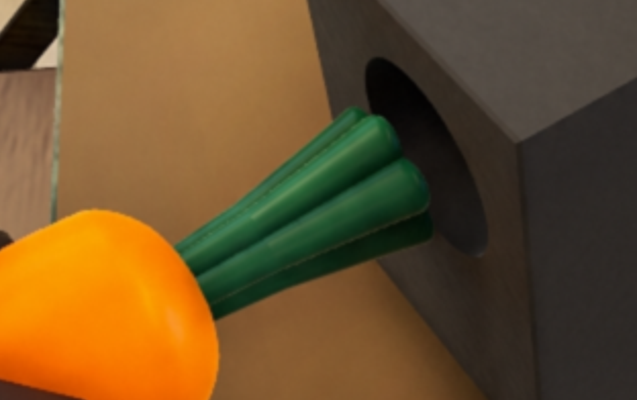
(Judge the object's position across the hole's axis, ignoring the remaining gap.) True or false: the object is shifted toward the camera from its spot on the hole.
True

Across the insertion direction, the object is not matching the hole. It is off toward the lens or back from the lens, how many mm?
Toward the lens, 1.9 mm.

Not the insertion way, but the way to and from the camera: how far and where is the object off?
1.9 mm too close to the camera
